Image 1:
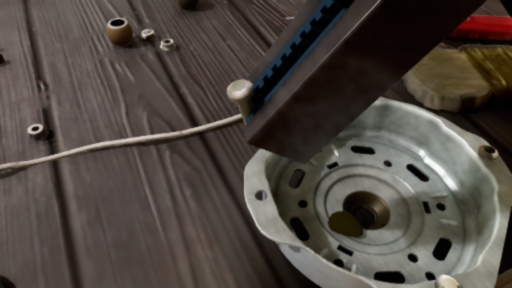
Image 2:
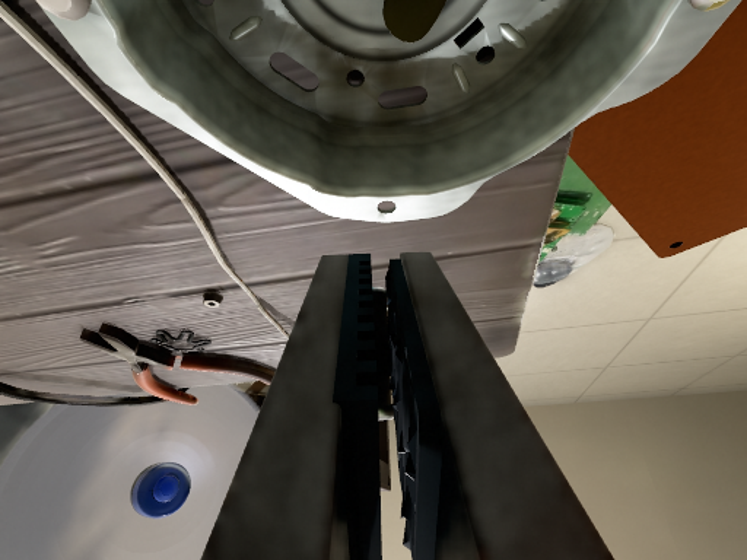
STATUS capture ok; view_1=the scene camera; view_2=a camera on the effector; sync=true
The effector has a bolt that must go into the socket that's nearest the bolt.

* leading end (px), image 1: [259, 145]
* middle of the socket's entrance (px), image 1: [261, 195]
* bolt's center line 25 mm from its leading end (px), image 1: [239, 88]
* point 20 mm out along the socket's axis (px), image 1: [263, 157]
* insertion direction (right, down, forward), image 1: [-0.03, 0.69, 0.72]
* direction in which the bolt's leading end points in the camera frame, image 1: [0.23, 0.62, 0.75]
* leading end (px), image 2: [376, 288]
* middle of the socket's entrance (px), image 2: [386, 207]
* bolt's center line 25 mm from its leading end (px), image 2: [381, 413]
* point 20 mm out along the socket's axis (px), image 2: [390, 278]
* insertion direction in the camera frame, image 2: [-0.03, -0.85, 0.52]
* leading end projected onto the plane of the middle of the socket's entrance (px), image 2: [373, 209]
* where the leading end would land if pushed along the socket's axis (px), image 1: [257, 188]

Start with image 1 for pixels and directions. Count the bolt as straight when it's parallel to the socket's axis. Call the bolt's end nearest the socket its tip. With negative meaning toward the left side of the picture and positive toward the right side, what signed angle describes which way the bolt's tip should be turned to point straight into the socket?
-15°

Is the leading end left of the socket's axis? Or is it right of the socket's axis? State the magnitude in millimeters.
left, 2 mm

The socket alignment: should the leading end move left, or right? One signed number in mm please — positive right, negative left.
+2

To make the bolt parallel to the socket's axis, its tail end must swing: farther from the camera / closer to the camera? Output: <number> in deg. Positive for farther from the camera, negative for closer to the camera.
+5

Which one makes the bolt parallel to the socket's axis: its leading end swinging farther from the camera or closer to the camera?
closer

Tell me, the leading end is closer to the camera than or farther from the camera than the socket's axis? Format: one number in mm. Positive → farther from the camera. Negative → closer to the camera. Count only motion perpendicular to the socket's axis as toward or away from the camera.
+3

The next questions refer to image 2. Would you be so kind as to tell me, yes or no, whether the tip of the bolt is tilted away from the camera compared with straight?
No

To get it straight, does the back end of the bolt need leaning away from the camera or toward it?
Toward the camera
